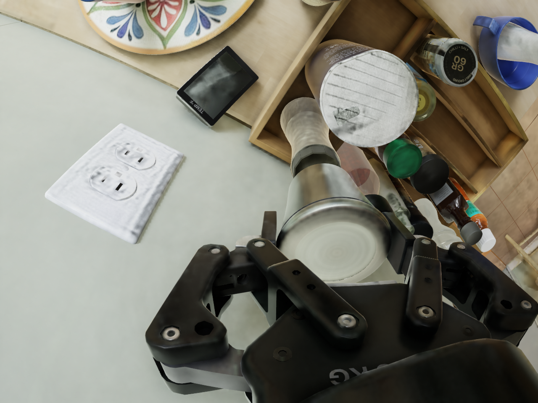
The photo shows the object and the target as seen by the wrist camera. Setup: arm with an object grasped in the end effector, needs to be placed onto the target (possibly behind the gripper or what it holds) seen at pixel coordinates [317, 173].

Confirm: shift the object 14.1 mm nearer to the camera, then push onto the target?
No. That move goes the wrong way. Tilt the object's back end 2.3 degrees further from the camera, pivoting on its leading end. Shift the object 14.1 mm further from the camera. Then guide it straight on.
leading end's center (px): [321, 193]
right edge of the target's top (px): [341, 168]
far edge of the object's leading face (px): [327, 218]
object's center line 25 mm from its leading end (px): [326, 214]
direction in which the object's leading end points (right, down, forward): [0.03, -0.56, 0.83]
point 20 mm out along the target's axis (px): [320, 186]
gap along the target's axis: 49.9 mm
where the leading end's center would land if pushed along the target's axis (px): [314, 160]
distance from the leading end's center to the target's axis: 14.1 mm
